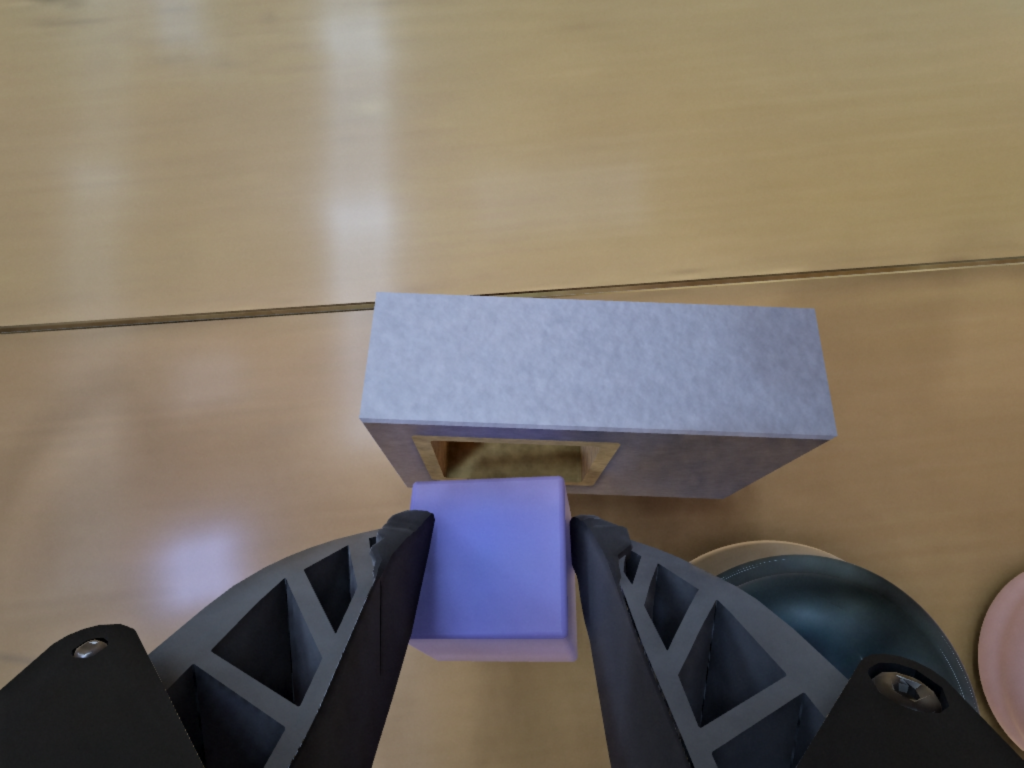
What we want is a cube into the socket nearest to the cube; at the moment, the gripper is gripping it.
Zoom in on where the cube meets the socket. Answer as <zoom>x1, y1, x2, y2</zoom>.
<zoom>290, 390, 630, 730</zoom>
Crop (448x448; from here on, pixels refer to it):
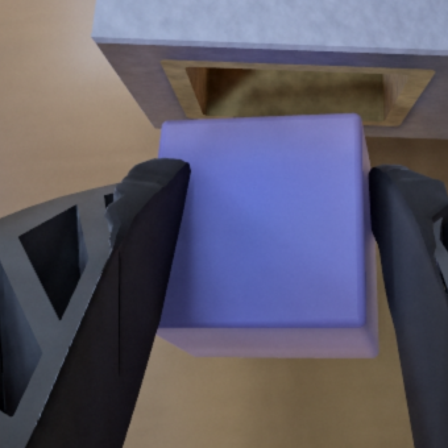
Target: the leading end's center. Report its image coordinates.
(275, 149)
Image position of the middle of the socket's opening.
(295, 97)
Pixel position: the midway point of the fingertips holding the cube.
(269, 212)
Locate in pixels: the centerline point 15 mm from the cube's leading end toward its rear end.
(271, 245)
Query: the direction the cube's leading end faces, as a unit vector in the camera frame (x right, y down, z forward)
[0.02, -0.84, 0.54]
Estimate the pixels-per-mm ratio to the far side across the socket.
1.6
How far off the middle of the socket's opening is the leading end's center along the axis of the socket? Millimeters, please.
7.3 mm
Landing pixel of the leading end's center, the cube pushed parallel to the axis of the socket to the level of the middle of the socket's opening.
(277, 105)
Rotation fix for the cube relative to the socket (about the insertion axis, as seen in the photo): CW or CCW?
CW
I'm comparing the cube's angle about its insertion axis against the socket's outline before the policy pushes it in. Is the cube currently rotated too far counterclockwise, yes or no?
Yes.
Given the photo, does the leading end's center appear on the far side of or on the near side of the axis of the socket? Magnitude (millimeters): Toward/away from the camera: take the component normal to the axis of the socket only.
Far side, 5.5 mm
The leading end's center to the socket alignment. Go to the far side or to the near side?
Near side
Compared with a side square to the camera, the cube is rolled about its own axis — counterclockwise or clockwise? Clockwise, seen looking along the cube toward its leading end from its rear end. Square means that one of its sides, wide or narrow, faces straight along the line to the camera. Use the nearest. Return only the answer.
Counterclockwise
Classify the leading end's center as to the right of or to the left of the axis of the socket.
Left
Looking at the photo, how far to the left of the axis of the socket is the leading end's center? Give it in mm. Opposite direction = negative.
2.9
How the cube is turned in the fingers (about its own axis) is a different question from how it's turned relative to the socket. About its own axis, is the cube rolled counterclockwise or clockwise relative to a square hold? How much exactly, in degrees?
Counterclockwise, 9.9 degrees
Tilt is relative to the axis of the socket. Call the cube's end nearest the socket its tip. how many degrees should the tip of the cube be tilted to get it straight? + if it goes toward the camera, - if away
+10.6°
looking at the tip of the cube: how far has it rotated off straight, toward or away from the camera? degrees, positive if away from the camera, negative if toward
+10.6°
